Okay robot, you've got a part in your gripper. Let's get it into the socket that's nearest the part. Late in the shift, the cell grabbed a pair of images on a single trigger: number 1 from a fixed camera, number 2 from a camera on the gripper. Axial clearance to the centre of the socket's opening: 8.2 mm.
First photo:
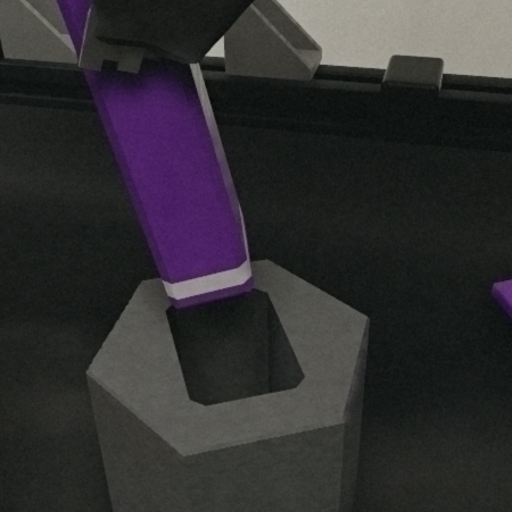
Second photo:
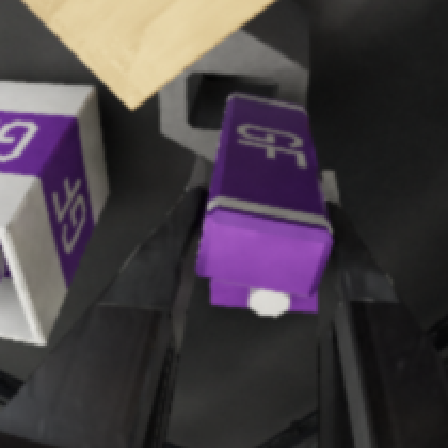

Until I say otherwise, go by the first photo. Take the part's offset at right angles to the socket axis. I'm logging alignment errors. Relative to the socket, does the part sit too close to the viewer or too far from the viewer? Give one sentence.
It sits too far from the viewer.
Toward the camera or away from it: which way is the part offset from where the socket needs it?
Away
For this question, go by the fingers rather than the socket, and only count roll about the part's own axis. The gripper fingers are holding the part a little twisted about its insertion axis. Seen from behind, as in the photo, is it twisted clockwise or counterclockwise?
Clockwise
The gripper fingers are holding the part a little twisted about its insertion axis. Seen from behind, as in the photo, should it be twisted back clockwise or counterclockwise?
Counterclockwise
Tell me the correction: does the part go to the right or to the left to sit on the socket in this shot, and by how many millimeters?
To the right, 2.4 millimeters
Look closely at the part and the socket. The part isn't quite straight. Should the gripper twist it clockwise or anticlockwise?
anticlockwise
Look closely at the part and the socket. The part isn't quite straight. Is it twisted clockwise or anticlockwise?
clockwise
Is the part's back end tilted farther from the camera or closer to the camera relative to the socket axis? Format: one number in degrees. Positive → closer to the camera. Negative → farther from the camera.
-0.8
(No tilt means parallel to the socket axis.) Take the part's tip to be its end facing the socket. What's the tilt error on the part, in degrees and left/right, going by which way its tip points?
11.8° right
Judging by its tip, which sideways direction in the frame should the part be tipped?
Left
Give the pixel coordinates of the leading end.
[211, 268]
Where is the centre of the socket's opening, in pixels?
[231, 342]
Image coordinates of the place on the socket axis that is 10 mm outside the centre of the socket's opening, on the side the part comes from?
[228, 292]
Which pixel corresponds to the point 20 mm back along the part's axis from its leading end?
[177, 162]
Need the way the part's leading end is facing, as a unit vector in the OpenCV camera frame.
[0.25, 0.79, 0.56]
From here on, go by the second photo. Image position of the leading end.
[263, 119]
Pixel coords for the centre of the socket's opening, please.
[231, 103]
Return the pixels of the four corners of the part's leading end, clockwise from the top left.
[230, 87], [307, 104], [295, 150], [220, 135]
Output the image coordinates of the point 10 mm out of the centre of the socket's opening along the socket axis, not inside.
[227, 123]
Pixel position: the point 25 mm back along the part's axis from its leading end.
[263, 159]
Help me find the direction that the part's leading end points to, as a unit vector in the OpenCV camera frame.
[0.01, -0.35, 0.94]
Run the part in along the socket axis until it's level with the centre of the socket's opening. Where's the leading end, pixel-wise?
[265, 103]
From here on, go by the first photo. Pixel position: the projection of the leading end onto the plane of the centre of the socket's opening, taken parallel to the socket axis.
[214, 307]
